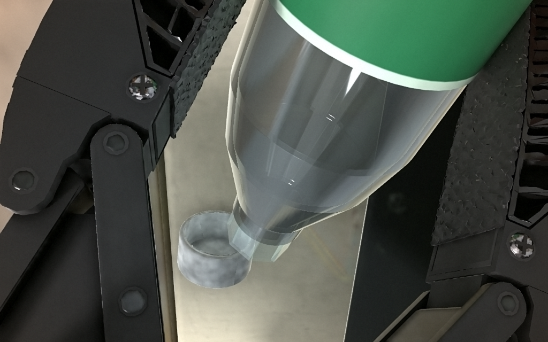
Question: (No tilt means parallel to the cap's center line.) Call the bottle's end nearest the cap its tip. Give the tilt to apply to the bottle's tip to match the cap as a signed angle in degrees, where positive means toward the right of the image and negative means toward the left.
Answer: +11°
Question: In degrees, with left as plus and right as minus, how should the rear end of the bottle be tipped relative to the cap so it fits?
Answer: +11°
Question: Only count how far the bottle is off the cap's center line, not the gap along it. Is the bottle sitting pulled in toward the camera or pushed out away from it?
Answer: Pulled in toward the camera, 6.4 mm.
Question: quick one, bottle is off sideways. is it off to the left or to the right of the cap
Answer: to the right
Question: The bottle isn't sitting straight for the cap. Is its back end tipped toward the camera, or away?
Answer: Toward
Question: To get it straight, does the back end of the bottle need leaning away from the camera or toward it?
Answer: Away from the camera
